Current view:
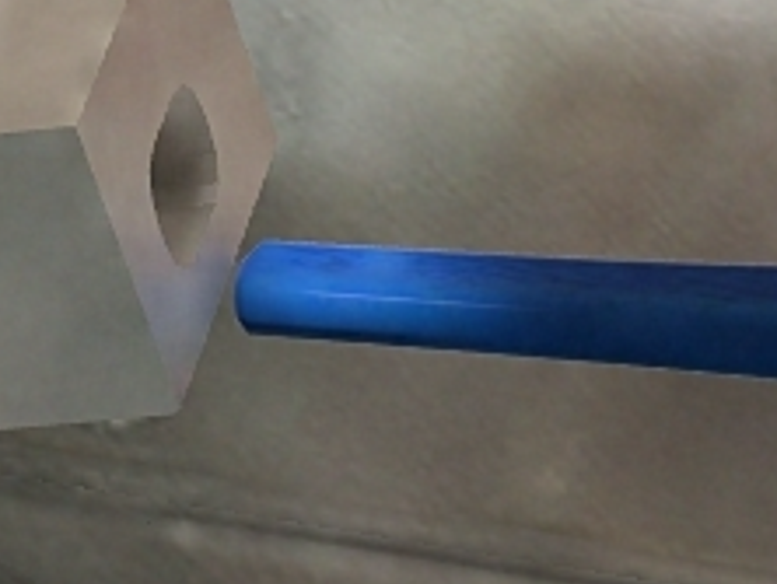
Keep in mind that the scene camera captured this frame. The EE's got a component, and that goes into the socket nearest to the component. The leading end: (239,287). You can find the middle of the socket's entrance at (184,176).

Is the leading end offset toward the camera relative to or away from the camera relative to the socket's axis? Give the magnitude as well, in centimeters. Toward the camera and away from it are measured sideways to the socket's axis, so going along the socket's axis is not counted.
0.9 cm away
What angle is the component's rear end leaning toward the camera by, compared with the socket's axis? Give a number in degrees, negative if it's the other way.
-7
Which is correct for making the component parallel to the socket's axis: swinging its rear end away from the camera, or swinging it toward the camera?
Toward
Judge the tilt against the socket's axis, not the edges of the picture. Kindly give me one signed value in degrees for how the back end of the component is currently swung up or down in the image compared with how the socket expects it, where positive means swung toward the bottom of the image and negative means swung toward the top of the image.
+9°
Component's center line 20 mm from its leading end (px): (480,301)
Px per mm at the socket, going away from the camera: 4.4
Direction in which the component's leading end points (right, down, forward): [-0.96, -0.05, 0.27]
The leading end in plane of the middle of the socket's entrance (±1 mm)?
Yes
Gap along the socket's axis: 0.1 cm
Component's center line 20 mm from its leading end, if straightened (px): (471,265)
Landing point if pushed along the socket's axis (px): (232,287)
